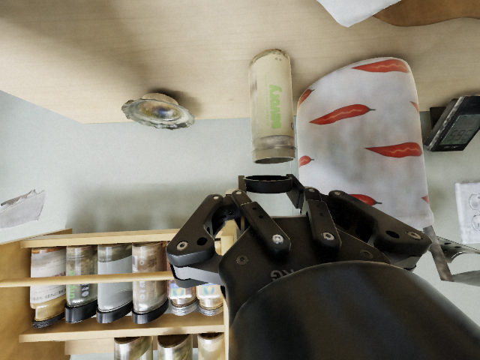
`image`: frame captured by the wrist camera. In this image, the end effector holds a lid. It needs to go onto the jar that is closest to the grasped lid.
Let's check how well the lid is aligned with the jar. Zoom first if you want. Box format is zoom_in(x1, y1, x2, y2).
zoom_in(220, 120, 330, 230)
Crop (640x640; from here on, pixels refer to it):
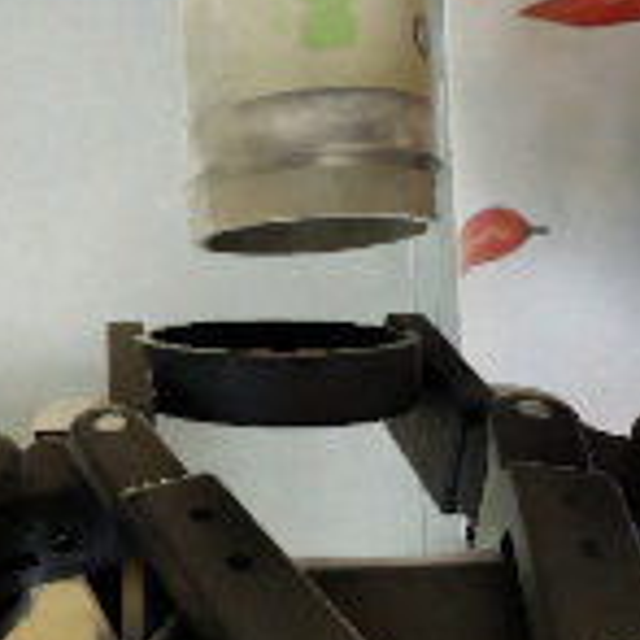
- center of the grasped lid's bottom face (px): (274, 334)
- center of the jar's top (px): (311, 237)
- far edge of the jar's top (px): (310, 254)
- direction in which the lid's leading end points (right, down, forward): [-0.02, -0.99, -0.14]
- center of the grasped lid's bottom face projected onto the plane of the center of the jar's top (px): (269, 237)
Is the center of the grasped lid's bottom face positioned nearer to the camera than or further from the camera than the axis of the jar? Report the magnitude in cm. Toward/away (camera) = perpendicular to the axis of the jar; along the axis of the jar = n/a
Can't tell exactly from this view: somewhere between 1.20 cm nearer and 0.90 cm further. A closer look or another angle would help.
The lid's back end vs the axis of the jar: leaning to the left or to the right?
left
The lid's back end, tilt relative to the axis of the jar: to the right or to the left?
left
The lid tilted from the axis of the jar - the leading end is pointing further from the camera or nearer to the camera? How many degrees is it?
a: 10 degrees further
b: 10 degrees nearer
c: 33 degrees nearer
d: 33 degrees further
b
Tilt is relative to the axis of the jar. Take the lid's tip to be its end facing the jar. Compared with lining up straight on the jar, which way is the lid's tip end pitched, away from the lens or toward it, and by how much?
Toward the lens, 10°
